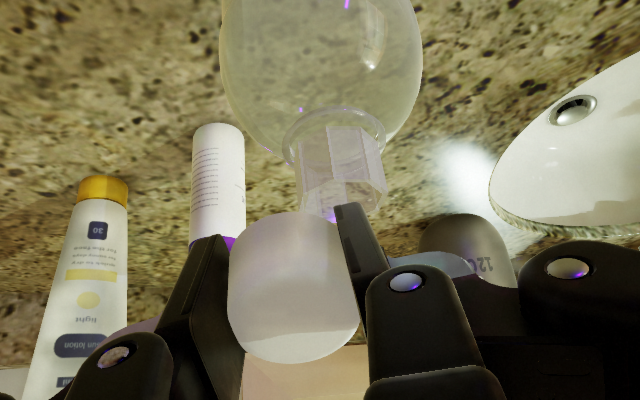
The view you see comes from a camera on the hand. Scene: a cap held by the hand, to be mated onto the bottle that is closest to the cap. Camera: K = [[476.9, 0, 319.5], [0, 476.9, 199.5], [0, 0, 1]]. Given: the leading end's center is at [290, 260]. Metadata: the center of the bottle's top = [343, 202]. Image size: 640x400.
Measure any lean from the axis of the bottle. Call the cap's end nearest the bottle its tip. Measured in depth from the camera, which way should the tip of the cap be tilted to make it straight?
Toward the camera
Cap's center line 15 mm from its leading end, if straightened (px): [296, 324]
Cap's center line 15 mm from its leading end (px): [294, 309]

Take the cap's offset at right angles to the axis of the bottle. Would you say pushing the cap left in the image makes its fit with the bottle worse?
Yes

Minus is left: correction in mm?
14 mm
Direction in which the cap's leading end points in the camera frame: [-0.10, -0.56, 0.82]

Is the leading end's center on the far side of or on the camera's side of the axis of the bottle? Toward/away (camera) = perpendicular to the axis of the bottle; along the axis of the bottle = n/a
Camera's side

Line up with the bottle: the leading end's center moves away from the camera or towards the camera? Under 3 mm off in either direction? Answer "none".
none

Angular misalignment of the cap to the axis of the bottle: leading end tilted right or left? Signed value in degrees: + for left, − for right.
1.2
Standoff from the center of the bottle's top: 14 mm
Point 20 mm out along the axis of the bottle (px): [355, 278]
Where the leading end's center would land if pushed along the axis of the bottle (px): [285, 207]
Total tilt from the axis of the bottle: 24.4°
